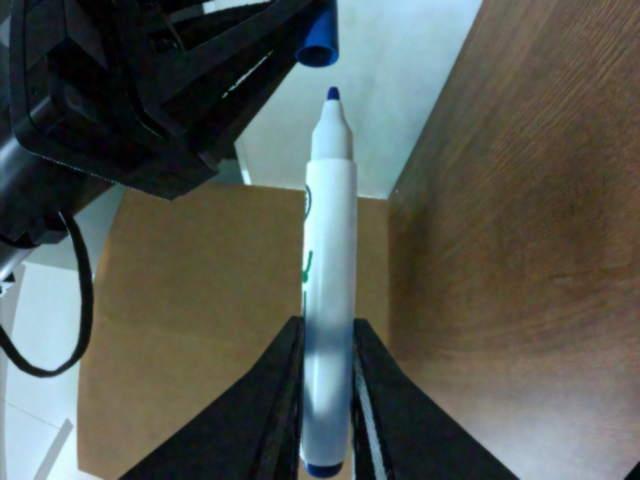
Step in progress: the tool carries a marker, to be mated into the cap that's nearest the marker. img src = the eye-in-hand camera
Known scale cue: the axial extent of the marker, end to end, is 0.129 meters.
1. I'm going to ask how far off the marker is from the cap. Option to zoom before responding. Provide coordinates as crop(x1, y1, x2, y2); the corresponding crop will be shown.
crop(240, 30, 410, 200)
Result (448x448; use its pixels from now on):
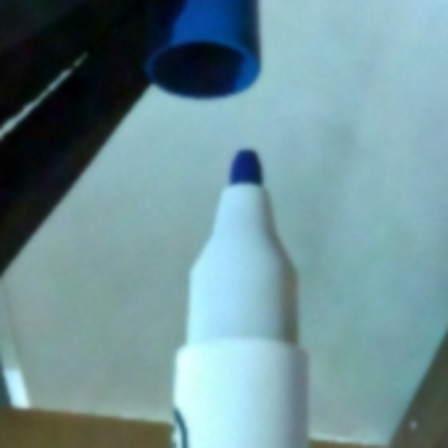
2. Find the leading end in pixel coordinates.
(246, 149)
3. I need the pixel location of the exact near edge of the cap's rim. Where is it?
(201, 41)
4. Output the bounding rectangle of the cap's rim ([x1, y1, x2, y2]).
[152, 41, 253, 96]
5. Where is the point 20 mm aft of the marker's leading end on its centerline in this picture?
(243, 295)
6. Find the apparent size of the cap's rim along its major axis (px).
101 px
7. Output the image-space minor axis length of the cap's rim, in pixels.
54 px
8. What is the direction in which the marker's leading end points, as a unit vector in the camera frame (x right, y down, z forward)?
[0.03, -1.00, 0.05]
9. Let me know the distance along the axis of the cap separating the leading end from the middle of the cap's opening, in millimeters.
13.5 mm
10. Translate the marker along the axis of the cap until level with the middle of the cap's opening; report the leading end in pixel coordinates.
(246, 64)
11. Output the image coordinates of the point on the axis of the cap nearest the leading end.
(200, 155)
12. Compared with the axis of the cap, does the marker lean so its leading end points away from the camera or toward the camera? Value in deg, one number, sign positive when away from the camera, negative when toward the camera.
1
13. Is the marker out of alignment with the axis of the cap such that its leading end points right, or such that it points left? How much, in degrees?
right, 1 degree
